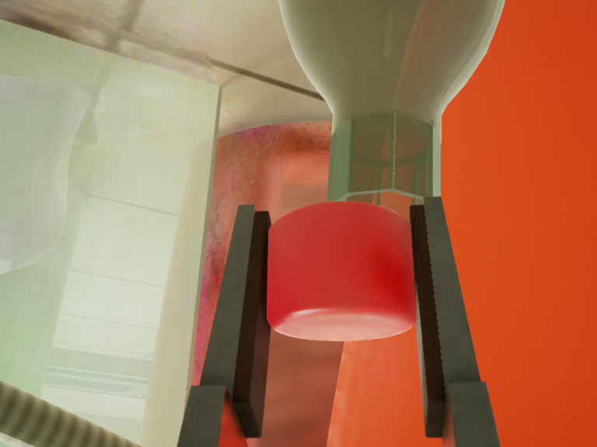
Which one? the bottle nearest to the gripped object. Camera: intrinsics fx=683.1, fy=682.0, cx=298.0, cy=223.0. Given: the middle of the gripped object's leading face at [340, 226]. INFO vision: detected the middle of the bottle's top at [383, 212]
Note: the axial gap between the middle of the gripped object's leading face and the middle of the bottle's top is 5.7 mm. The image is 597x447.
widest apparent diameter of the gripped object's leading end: 139 px
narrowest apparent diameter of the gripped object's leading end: 51 px
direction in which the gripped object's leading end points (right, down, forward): [0.01, -0.93, 0.37]
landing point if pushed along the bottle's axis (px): [341, 202]
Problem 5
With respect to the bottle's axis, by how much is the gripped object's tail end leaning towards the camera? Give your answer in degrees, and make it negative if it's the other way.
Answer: -0.5
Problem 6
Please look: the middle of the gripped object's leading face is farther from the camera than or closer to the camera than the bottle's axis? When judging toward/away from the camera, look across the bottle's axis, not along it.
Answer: closer
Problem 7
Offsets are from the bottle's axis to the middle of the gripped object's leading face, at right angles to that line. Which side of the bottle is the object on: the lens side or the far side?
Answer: the lens side
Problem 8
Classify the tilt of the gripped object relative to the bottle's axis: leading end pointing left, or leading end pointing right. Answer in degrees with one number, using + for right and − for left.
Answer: -3.8
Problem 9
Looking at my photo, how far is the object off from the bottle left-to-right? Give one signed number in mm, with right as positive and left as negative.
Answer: -10 mm
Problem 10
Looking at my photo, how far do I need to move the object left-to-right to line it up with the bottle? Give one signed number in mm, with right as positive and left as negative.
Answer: +10 mm
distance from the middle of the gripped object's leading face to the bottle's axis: 11 mm
